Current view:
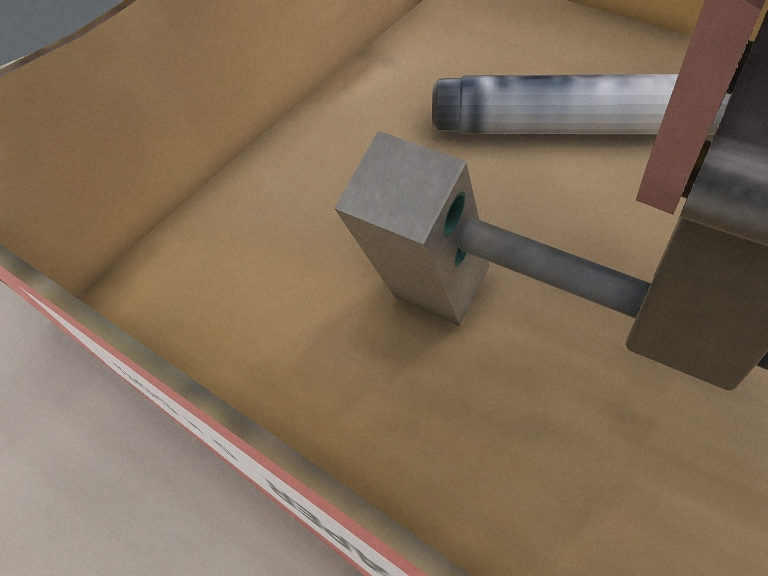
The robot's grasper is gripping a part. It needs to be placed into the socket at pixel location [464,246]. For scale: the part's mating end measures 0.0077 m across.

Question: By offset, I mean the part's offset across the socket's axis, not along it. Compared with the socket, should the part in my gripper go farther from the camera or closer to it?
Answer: It should go farther from the camera.
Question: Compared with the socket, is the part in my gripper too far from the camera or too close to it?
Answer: It's too close to the camera.
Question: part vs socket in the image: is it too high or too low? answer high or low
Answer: high
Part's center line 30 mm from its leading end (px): (595, 283)
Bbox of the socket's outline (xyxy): [456, 229, 472, 263]
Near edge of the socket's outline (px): (459, 245)
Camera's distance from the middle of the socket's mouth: 15.3 cm
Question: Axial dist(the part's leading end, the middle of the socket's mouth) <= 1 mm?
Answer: Yes
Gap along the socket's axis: 0.5 mm
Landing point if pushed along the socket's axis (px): (462, 232)
